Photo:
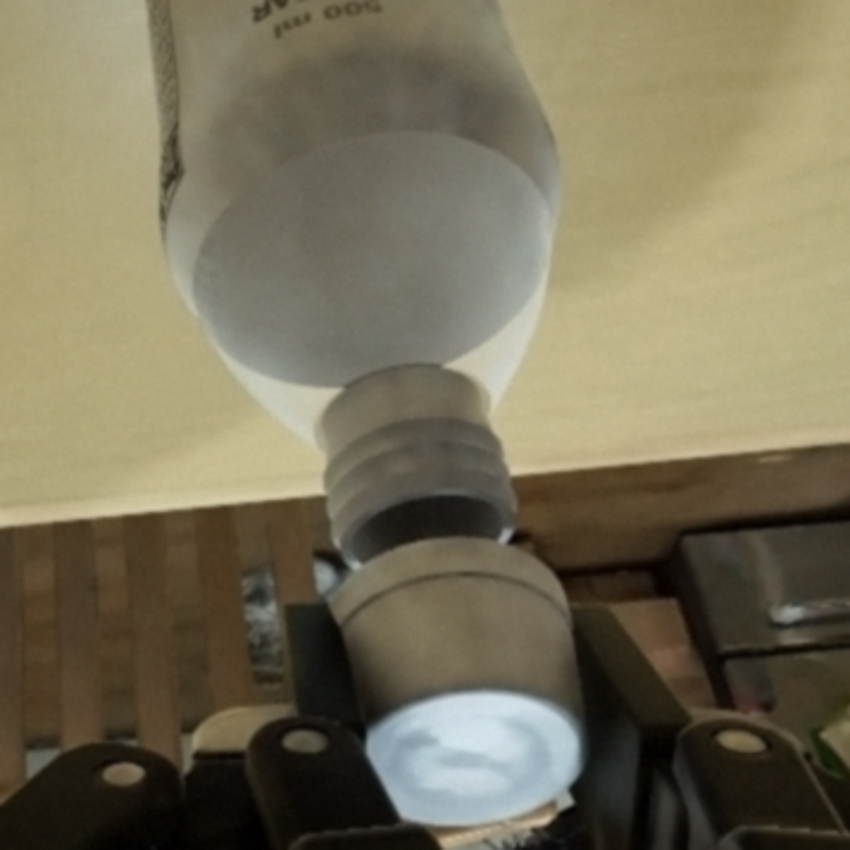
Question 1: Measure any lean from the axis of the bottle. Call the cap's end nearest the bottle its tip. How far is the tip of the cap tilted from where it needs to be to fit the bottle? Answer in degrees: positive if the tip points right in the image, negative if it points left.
+2°
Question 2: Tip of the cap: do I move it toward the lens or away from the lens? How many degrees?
Toward the lens, 15°
